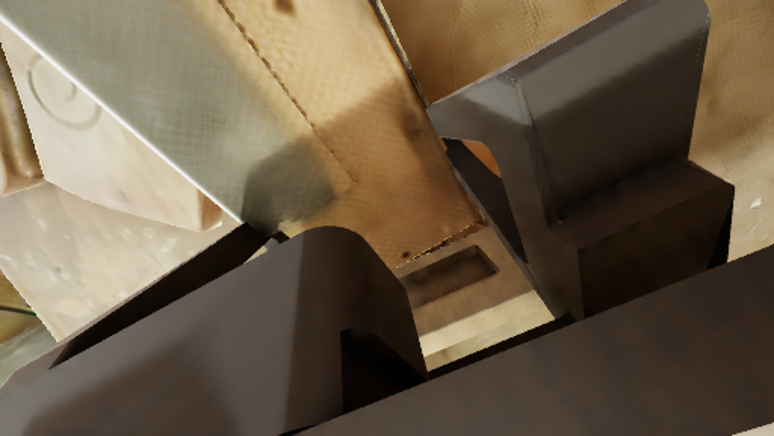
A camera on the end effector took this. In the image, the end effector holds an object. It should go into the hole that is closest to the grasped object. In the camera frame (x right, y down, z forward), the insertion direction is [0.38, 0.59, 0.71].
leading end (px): (407, 246)
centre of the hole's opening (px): (430, 282)
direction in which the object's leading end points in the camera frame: [0.51, 0.65, 0.56]
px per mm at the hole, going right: 1.9
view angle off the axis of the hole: 30 degrees
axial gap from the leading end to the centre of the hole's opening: 36.3 mm
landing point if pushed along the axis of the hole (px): (430, 282)
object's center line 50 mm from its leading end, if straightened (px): (355, 164)
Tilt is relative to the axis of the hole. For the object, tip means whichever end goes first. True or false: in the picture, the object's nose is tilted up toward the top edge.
False
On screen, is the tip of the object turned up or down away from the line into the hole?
down
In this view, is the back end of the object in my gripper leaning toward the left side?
Yes
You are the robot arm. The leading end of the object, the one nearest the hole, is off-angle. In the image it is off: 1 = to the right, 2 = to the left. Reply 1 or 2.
1
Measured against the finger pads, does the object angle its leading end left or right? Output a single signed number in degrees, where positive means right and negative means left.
3
